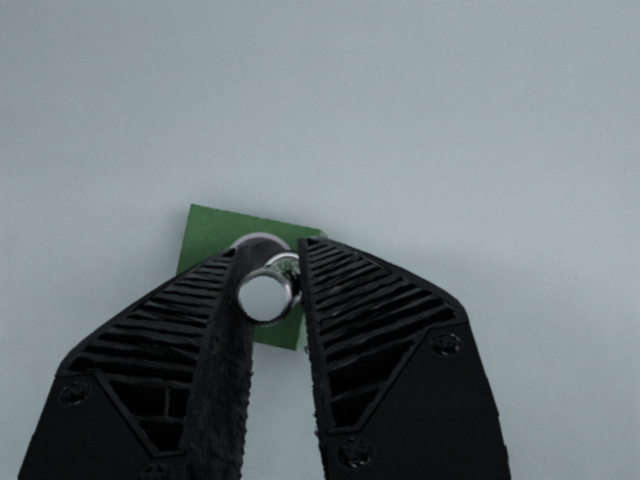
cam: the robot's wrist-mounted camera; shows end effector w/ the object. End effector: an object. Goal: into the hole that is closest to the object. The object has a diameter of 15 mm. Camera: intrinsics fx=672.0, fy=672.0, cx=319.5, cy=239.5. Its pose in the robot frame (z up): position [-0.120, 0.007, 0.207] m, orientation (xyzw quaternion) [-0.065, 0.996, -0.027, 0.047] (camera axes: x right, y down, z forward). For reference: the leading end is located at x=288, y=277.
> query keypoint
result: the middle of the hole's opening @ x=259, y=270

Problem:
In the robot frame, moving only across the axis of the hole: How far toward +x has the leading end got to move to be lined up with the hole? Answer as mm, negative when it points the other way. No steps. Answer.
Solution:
8.6
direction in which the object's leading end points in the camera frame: [0.03, -0.01, 1.00]

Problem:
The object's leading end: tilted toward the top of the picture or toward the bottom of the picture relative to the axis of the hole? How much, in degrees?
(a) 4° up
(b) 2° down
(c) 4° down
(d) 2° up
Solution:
a

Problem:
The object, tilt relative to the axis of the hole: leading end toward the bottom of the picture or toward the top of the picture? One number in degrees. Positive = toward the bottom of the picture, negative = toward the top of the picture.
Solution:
-4
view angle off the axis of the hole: 10°

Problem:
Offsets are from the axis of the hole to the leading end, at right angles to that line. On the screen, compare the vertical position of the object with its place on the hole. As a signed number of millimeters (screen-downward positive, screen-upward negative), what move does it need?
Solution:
-1.8 mm

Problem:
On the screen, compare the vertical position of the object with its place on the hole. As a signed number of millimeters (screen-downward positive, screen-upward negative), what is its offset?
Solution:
+1.8 mm

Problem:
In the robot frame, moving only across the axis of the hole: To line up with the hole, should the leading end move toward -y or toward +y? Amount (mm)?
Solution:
0.7 mm -y

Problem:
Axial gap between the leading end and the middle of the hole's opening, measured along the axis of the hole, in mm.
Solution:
Unclear when looking along the axis: about 0 to 9 mm. A side view would settle it.
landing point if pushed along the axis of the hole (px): x=289, y=277

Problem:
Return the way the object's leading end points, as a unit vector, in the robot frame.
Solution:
[0.07, -0.06, -1.00]

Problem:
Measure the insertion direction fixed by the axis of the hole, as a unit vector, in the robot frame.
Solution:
[0.00, 0.00, -1.00]
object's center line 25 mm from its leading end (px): x=279, y=284

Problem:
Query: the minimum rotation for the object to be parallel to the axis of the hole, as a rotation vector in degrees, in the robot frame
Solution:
[4, 4, 0]
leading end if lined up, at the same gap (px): x=257, y=270
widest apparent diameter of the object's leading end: 56 px
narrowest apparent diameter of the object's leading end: 55 px
